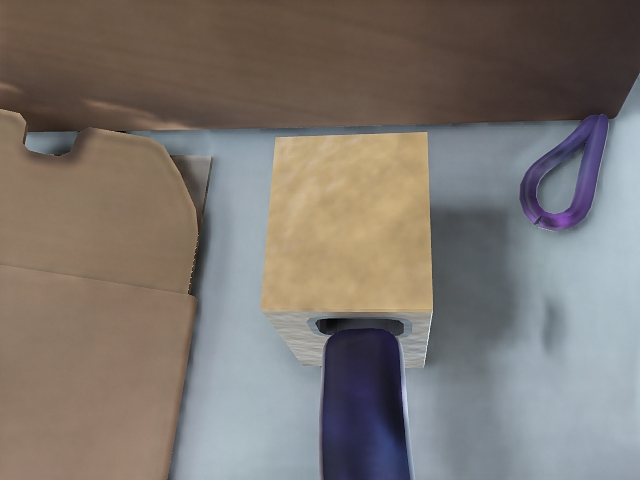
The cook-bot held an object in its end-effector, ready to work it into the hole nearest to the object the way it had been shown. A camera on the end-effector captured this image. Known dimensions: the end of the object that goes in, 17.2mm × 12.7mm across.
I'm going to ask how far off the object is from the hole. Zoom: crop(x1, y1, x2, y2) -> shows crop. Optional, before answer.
crop(210, 220, 470, 480)
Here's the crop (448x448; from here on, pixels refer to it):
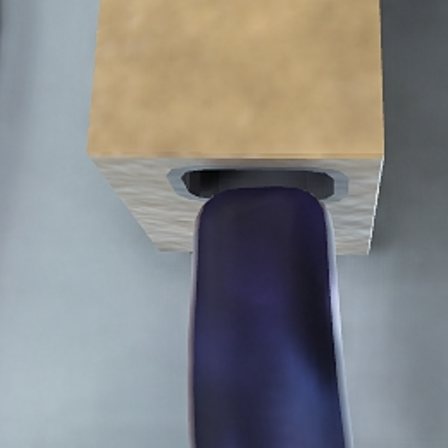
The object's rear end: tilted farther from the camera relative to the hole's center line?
No
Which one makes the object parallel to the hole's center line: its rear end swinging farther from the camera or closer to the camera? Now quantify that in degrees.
Farther, 7 degrees
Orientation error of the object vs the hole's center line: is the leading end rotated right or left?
Left
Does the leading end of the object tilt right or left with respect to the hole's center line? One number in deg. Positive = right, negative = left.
-3
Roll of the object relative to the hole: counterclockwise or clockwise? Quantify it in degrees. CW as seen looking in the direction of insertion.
Clockwise, 1 degree
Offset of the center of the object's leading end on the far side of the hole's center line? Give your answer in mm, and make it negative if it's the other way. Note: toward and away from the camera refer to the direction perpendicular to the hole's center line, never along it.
-3
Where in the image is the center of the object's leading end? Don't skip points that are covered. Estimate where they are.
[261, 196]
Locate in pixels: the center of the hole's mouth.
[258, 185]
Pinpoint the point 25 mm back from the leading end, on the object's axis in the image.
[270, 409]
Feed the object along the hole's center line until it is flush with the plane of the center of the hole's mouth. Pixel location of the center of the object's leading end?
[262, 178]
